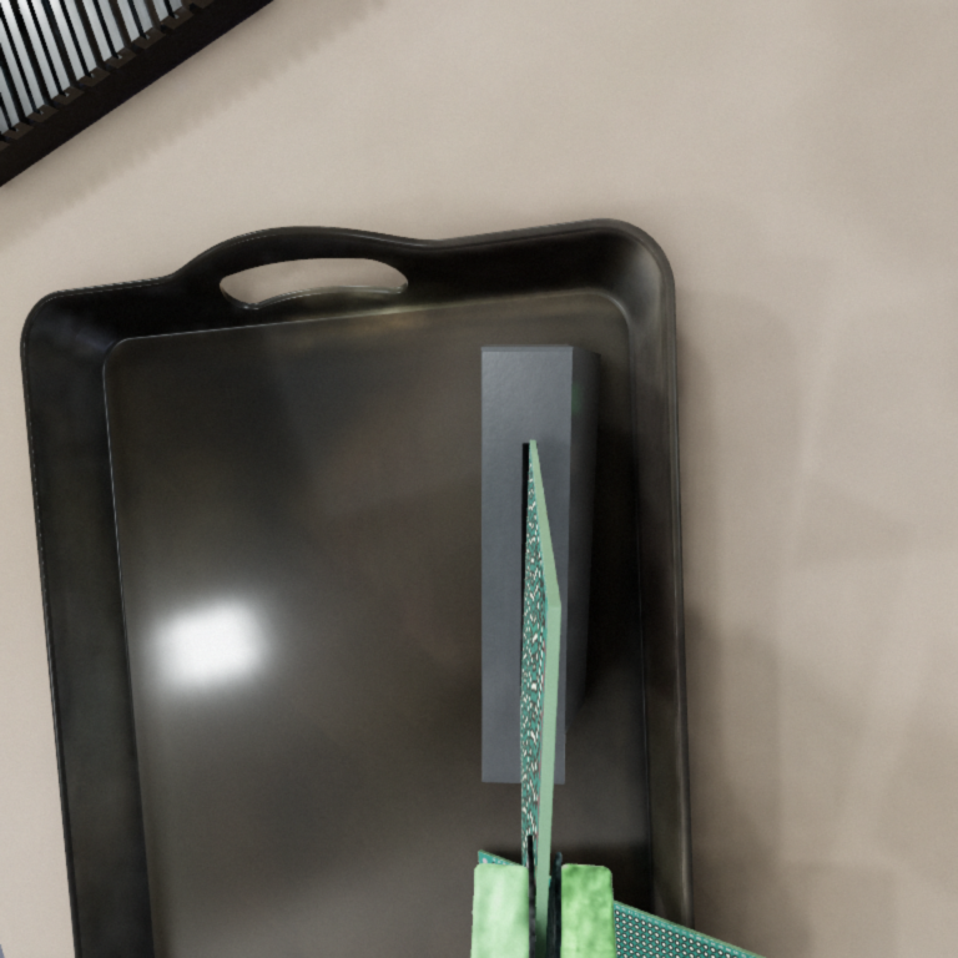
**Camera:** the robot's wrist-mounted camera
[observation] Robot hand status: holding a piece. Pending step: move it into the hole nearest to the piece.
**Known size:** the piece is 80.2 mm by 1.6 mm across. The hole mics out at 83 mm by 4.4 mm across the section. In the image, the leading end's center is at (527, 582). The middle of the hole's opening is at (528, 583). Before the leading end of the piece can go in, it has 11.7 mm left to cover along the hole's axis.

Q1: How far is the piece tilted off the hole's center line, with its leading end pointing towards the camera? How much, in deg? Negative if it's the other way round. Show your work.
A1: If it were straight, the piece would be seen about 19° from end-on
It's seen about 20° from end-on
Its rear end leans 20 - 19 = 1° further from the camera, so its leading end points nearer to the camera
Answer: 1
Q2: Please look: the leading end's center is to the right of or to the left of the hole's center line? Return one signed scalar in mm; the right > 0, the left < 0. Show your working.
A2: Leading end at (527, 582), hole at (528, 583)
Gap along the axis ≈ 11.7 mm
Pushed straight in, it lands at (527, 569)
Its miss has a component of 0.9 px to the left
Scale that way ≈ 3.43 px/mm
Offset = 0.9 / 3.43 = 0.3 mm
Answer: -0.3
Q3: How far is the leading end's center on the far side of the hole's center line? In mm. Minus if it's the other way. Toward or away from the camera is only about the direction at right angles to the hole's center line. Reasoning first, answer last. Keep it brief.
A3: Leading end at (527, 582), hole at (528, 583)
Gap along the axis ≈ 11.7 mm
Pushed straight in, it lands at (527, 569)
Its miss has a component of 14.0 px nearer to the camera
Scale that way ≈ 3.27 px/mm
Offset = 14.0 / 3.27 = 4.3 mm
Answer: -4.3
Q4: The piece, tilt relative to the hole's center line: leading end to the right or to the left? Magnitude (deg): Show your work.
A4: Leading end at (527, 582)
50 mm back along its center line: (531, 661)
If it were straight, that would be at (530, 656)
The difference has a component of 0.7 px to the right
At about 4.63 px/mm, that's 0.7 / 4.63 = 0.2 mm
Its rear end leans asin(0.2 / 50) = 0° that way
Answer: 0°
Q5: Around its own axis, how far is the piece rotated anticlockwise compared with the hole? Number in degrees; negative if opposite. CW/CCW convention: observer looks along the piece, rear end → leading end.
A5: -1
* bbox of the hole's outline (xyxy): [520, 443, 537, 714]
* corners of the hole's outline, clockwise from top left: (522, 443), (537, 443), (534, 714), (520, 713)
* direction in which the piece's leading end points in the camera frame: [0.04, -0.22, 0.98]
